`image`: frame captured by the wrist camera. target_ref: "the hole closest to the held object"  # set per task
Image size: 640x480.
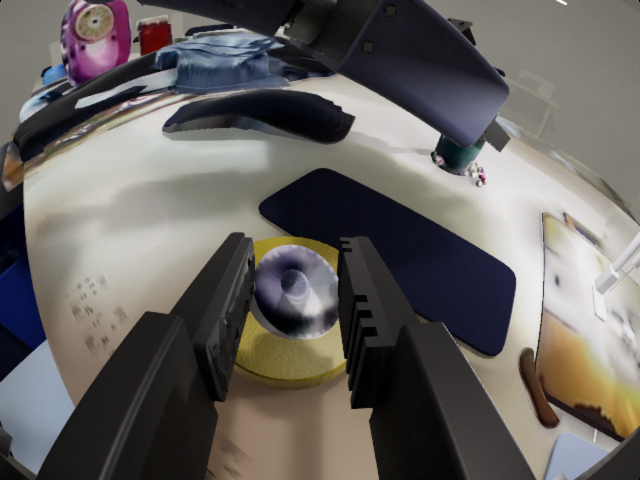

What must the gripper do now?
Tilt the held object's back end 3 degrees right and 27 degrees to the far side, pivoting on its leading end. Shift the held object 3.4 mm left and 14.7 mm to the far side. Then slide it straight in.
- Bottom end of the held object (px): [300, 297]
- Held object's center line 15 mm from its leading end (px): [298, 290]
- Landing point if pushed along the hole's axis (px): [297, 332]
